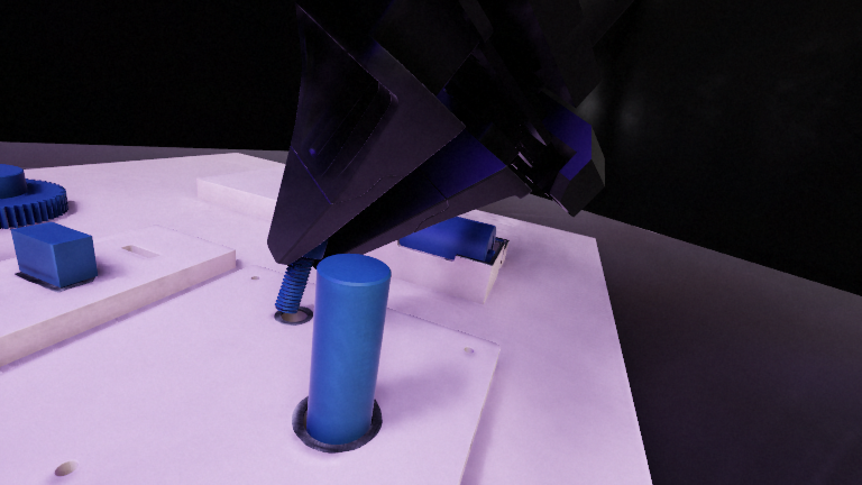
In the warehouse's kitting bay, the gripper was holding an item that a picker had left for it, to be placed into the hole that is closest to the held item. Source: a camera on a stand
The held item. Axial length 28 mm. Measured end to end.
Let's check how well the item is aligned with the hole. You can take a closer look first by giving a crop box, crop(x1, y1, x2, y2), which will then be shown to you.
crop(230, 210, 350, 330)
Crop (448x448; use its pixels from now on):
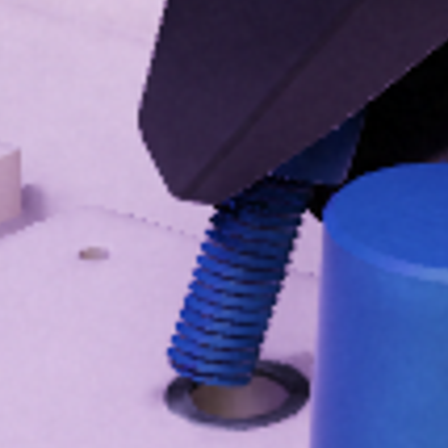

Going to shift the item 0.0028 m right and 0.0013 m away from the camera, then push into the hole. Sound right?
No. Swing the item's top 14.4° left and 11.1° toward the camera, pivoting on its lower end. Then make that move, and push it straight in.
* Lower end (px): [208, 369]
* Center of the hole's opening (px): [239, 392]
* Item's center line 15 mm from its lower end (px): [258, 216]
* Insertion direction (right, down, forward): [-0.16, 0.93, 0.33]
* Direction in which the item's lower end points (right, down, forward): [-0.33, 0.94, 0.07]
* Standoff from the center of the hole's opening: 0.0033 m
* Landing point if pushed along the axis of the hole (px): [207, 400]
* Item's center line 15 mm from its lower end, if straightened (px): [214, 221]
